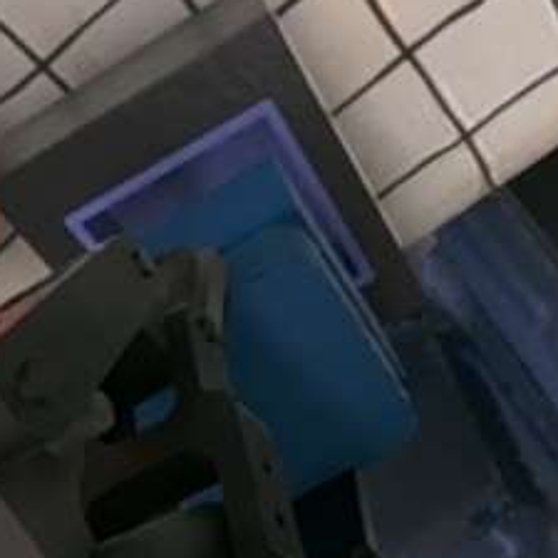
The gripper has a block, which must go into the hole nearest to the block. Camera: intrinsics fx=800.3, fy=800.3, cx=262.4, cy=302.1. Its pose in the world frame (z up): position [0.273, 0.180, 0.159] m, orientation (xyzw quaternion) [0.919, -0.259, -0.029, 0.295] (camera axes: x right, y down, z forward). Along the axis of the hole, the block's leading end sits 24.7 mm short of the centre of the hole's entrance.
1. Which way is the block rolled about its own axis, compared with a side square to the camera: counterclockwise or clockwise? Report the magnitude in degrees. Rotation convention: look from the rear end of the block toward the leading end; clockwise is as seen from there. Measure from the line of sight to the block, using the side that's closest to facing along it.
counterclockwise, 21 degrees
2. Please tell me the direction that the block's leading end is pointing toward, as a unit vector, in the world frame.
[-0.08, -0.08, -0.99]
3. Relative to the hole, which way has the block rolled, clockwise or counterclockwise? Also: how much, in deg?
counterclockwise, 1 degree
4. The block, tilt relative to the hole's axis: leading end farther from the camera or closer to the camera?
farther
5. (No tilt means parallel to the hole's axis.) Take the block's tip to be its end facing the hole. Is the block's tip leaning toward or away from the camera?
It's leaning away from the camera.
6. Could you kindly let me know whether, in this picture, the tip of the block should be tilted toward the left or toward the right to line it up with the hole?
The tip should be tilted toward the right.
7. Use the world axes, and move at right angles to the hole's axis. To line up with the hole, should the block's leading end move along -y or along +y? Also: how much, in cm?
+y, 0.1 cm
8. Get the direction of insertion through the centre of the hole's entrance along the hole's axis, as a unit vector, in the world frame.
[0.00, 0.00, -1.00]
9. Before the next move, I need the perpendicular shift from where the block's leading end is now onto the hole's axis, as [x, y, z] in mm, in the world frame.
[-0.5, 1.0, 0.0]
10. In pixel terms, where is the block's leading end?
(235, 294)
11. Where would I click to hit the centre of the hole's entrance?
(226, 250)
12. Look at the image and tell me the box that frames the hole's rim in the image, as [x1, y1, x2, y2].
[79, 114, 361, 362]
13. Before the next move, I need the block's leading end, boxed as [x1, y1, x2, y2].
[83, 152, 375, 416]
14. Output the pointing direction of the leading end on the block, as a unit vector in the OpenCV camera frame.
[-0.13, -0.46, 0.88]
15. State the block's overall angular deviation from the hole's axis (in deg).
6 degrees
